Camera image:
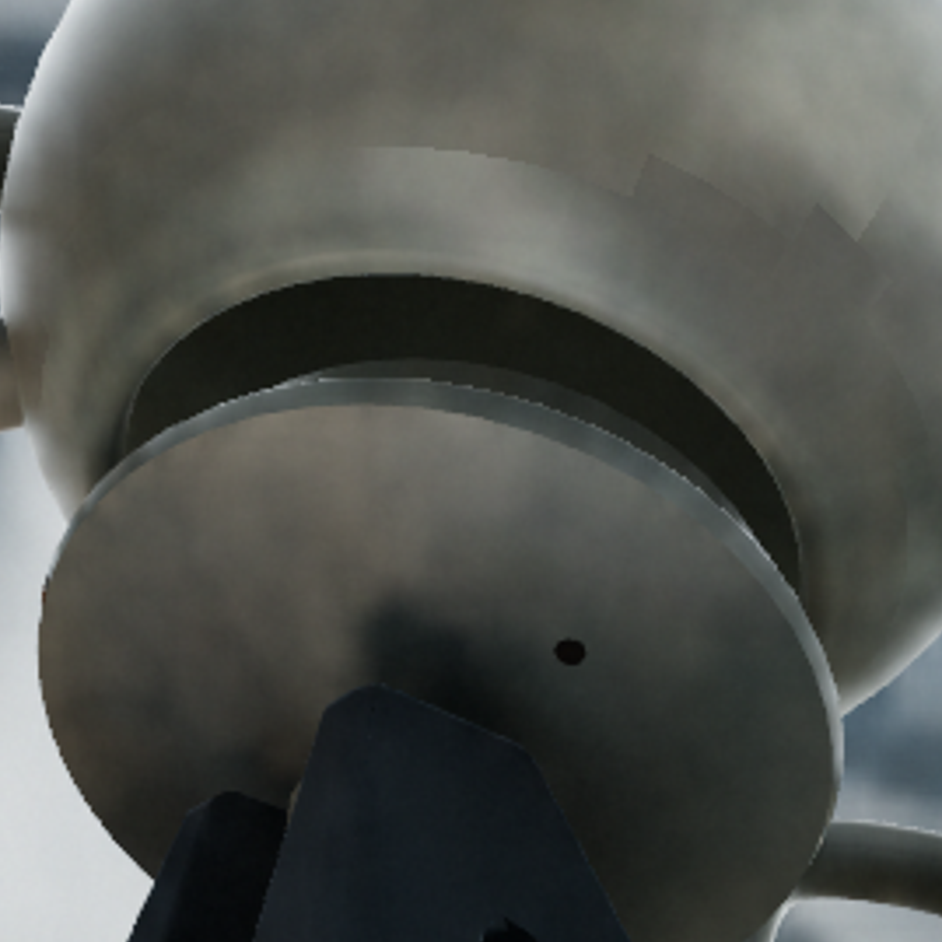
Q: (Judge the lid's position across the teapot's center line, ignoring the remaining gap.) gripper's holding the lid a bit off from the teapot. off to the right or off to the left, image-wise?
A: to the right

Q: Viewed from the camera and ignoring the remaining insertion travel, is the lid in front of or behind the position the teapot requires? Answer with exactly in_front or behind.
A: behind

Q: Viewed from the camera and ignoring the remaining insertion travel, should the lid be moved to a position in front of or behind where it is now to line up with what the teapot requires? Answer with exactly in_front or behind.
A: in_front

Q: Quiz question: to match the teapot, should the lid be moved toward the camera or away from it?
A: Toward it

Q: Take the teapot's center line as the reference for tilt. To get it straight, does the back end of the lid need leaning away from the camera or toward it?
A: Away from the camera
